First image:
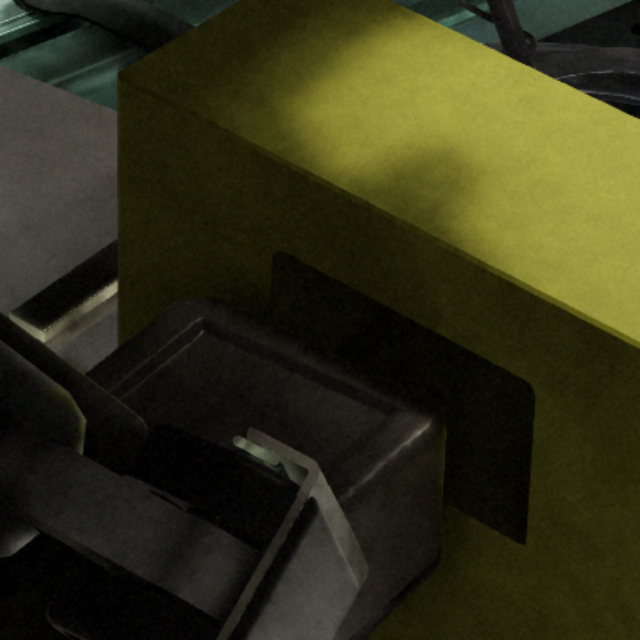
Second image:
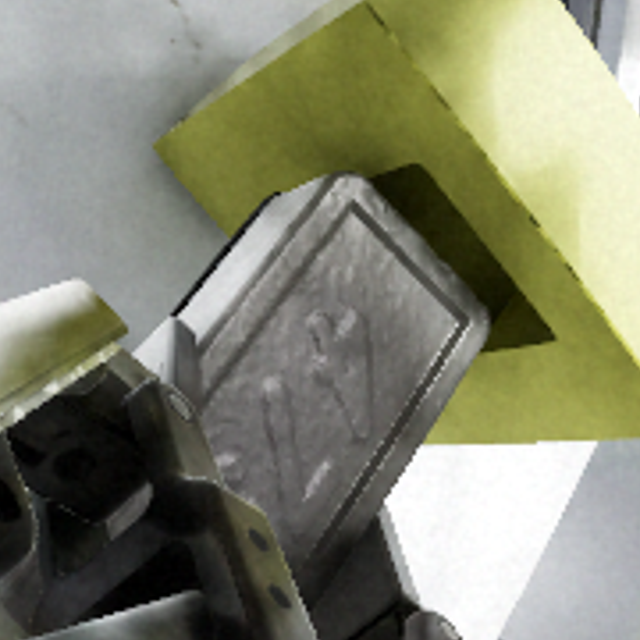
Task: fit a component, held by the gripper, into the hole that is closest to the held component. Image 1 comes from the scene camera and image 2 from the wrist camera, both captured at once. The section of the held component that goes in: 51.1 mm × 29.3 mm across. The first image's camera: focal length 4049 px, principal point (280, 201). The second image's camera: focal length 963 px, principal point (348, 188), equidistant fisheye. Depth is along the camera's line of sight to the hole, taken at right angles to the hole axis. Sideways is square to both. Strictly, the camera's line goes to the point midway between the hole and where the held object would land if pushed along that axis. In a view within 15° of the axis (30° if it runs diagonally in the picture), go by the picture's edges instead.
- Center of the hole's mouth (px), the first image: (395, 393)
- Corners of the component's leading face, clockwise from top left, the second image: (286, 189), (356, 159), (495, 306), (416, 319)
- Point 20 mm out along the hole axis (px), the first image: (308, 455)
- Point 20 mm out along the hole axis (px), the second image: (396, 329)
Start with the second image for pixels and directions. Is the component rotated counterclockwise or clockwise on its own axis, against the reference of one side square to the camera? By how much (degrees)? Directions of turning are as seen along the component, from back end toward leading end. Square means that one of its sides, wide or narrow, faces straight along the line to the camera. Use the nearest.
Clockwise, 22°
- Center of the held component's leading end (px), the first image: (324, 412)
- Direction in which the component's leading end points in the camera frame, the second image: [0.52, -0.69, 0.51]
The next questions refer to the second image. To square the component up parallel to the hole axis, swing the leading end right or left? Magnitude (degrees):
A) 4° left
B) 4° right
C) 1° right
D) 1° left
B
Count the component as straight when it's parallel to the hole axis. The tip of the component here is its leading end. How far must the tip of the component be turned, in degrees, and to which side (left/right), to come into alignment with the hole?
4 degrees, right
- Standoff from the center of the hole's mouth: 4 mm
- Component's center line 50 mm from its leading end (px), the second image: (260, 428)
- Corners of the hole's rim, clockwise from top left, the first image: (267, 242), (537, 386), (525, 547), (263, 400)
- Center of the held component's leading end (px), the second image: (388, 246)
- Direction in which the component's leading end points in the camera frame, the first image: [0.59, -0.48, 0.65]
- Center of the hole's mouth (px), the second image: (446, 265)
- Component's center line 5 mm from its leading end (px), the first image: (305, 429)
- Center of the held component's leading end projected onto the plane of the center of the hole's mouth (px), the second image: (398, 235)
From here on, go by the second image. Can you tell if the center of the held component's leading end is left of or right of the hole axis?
Left
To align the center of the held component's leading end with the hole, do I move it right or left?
Right
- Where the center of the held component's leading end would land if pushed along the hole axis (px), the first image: (341, 401)
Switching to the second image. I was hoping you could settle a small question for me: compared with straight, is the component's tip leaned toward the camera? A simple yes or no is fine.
Yes
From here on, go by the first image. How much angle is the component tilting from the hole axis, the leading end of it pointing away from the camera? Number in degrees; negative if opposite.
2
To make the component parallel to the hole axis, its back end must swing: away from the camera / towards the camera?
Away
